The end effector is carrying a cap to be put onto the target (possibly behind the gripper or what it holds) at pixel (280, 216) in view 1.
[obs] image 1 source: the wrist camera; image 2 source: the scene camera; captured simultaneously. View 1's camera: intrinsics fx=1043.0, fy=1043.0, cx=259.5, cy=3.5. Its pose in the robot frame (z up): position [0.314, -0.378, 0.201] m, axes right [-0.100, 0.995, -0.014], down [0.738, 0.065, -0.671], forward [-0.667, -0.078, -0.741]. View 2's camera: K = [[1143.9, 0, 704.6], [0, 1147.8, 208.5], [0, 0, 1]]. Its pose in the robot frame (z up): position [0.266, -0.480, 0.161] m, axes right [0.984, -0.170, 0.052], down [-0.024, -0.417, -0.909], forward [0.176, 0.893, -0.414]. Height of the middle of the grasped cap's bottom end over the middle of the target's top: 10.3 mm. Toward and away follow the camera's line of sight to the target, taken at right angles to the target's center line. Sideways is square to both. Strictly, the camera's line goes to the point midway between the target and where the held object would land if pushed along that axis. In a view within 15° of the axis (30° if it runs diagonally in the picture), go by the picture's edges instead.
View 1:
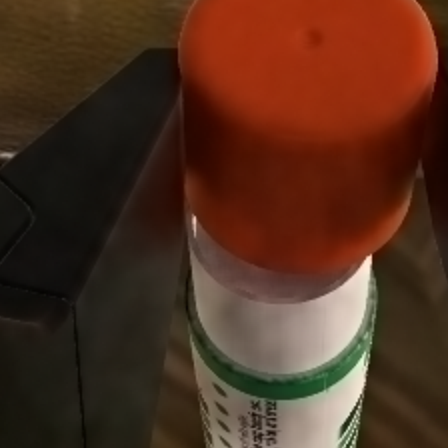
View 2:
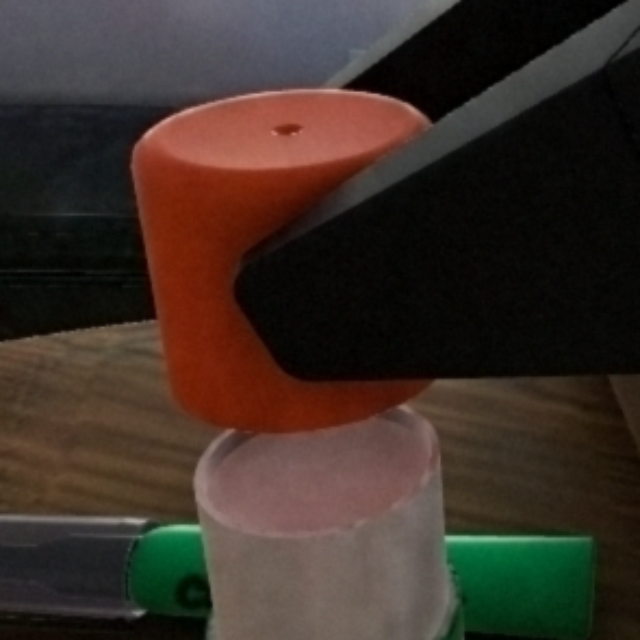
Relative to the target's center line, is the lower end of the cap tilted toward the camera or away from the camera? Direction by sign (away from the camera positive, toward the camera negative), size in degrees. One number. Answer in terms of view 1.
-1
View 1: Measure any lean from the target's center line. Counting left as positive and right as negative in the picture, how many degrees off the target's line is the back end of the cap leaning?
-2°
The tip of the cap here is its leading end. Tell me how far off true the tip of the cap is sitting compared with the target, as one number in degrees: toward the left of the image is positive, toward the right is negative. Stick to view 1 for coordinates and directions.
2°
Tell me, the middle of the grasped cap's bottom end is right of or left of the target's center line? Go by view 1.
Right
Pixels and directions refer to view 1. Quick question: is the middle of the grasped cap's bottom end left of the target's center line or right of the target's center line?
Right
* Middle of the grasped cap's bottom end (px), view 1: [298, 172]
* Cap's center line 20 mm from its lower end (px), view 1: [307, 57]
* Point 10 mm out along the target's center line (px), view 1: [280, 170]
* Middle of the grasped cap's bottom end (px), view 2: [316, 358]
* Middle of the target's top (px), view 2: [320, 459]
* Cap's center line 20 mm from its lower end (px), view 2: [291, 163]
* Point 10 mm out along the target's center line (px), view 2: [311, 372]
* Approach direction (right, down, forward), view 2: [-0.05, 0.91, 0.41]
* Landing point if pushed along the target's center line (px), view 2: [325, 446]
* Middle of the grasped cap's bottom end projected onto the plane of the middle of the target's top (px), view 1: [296, 219]
